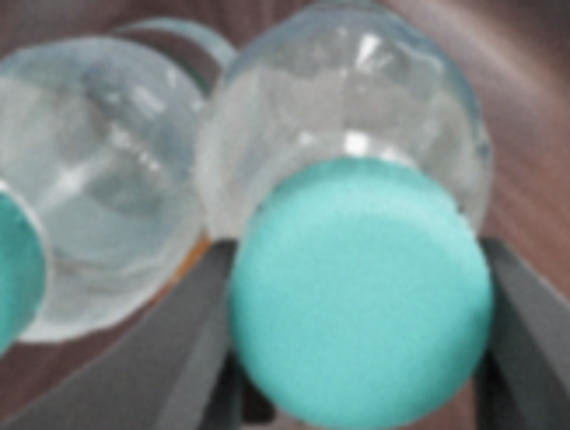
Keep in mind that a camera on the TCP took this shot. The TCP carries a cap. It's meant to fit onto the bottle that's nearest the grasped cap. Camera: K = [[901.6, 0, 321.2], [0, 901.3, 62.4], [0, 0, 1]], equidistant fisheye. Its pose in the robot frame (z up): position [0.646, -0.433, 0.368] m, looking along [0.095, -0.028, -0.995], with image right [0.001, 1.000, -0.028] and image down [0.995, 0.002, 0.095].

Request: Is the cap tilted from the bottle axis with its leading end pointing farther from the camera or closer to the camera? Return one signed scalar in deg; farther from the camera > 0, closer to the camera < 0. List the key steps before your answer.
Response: Leading end at (357, 275)
10 mm back along its center line: (359, 301)
If it were straight, that would be at (358, 302)
The difference has a component of 1.1 px closer to the camera
At about 7.84 px/mm, that's 1.1 / 7.84 = 0.1 mm
Its back end leans asin(0.1 / 10) = 1° that way, so its leading end points farther from the camera
Final answer: +1
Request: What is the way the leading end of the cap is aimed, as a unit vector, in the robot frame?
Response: [0.01, -0.01, -1.00]
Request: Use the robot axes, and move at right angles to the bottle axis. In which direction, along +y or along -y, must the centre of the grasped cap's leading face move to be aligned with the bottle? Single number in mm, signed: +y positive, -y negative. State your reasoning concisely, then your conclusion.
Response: Move right ≈ -2.4 mm, along [-0.01, 1.00, 0.00]
Move farther from the camera ≈ 1.9 mm, along [1.00, 0.01, 0.00]
y: -2.4 × 1.0 + 1.9 × 0.01 = -2.4 mm
Final answer: -2.4
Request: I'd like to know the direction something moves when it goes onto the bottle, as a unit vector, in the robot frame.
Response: [0.00, 0.00, -1.00]
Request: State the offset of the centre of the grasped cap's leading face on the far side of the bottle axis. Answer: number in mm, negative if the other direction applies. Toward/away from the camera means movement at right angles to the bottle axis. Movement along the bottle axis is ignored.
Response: -1.9
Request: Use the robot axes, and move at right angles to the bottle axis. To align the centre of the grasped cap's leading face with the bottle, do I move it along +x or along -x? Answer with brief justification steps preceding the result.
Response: Move right ≈ -2.4 mm, along [-0.01, 1.00, 0.00]
Move farther from the camera ≈ 1.9 mm, along [1.00, 0.01, 0.00]
x: -2.4 × -0.01 + 1.9 × 1.0 = 1.9 mm
Final answer: +x
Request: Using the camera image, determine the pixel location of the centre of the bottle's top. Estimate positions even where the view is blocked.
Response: (340, 231)
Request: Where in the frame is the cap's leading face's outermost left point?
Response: (235, 274)
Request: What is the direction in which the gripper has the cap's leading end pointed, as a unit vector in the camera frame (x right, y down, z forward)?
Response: [0.01, -0.08, 1.00]
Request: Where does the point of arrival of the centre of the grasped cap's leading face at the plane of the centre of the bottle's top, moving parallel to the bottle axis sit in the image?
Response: (355, 219)
